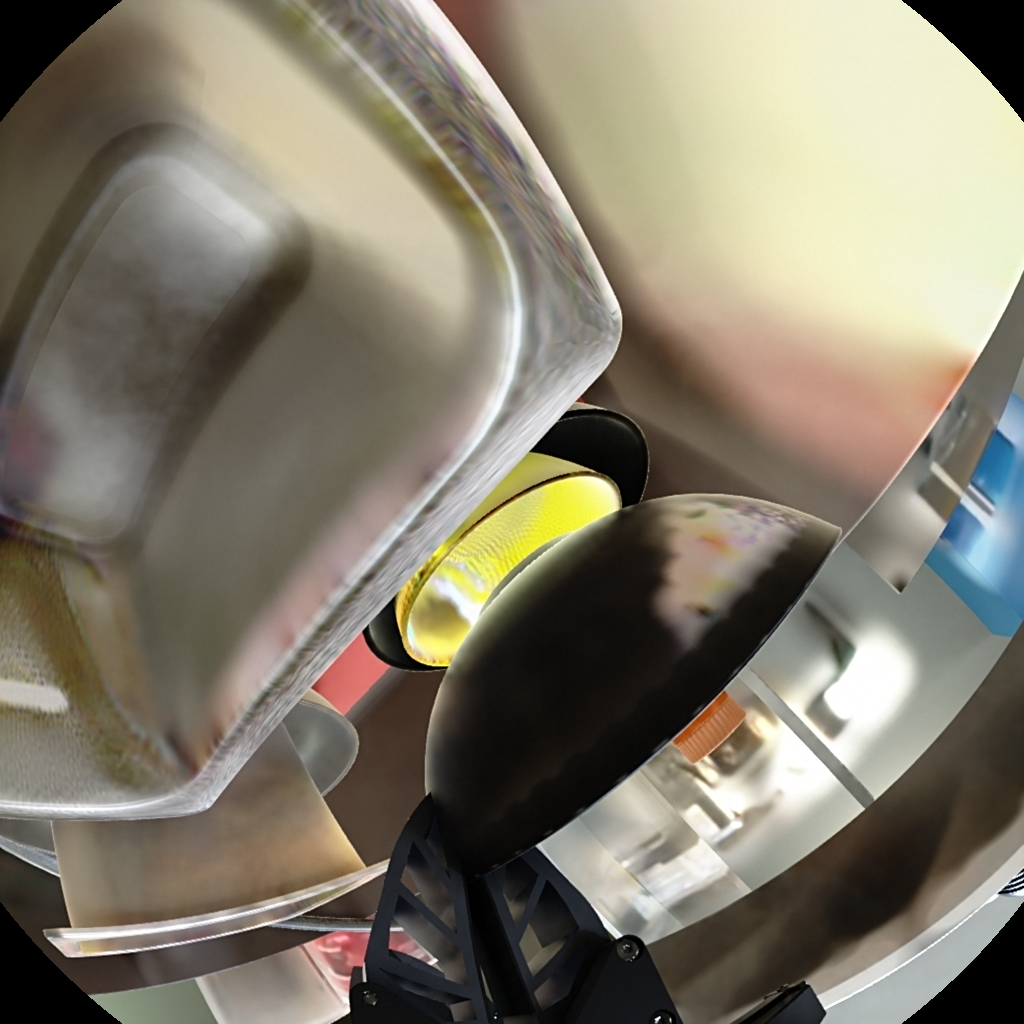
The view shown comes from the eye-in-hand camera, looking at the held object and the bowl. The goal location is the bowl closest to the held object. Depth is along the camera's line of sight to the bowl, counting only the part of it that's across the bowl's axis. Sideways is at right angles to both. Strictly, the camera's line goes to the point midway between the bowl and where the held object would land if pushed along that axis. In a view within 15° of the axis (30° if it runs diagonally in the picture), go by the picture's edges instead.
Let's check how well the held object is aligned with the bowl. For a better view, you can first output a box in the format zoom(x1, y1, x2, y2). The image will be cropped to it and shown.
zoom(230, 360, 780, 910)
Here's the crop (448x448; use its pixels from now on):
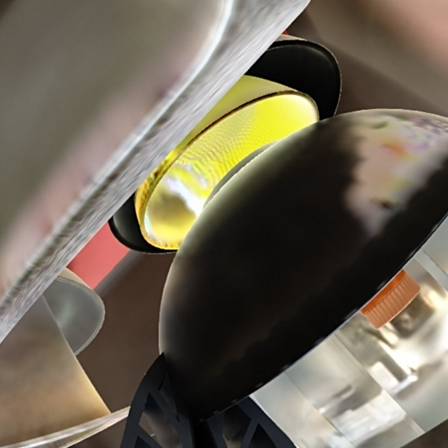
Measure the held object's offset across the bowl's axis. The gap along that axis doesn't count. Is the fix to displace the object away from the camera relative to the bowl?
Yes
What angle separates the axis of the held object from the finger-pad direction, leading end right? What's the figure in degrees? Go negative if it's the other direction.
-27
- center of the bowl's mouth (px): (237, 180)
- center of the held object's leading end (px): (253, 188)
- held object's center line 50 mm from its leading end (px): (323, 264)
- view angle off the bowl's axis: 65°
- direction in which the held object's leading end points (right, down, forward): [-0.60, -0.60, 0.54]
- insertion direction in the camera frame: [-0.58, -0.61, 0.54]
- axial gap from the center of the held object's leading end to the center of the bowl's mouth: 13 mm
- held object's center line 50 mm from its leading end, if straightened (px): (321, 266)
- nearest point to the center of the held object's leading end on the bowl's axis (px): (252, 197)
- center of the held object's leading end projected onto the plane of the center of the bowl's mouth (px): (237, 171)
